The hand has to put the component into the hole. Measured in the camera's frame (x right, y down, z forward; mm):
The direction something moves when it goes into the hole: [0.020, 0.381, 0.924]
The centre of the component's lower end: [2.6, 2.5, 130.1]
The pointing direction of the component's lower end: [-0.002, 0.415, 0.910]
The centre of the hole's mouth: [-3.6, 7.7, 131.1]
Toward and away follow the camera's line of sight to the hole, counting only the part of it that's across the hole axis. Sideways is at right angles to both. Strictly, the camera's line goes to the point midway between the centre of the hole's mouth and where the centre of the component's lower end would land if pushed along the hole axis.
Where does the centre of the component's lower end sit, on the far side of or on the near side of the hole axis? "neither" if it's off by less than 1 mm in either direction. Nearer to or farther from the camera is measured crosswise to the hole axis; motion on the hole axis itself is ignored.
far side
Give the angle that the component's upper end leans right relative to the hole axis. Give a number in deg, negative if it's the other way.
1
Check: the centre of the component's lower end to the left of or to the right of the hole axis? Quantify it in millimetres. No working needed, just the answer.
6 mm right
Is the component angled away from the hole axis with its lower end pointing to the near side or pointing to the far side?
near side
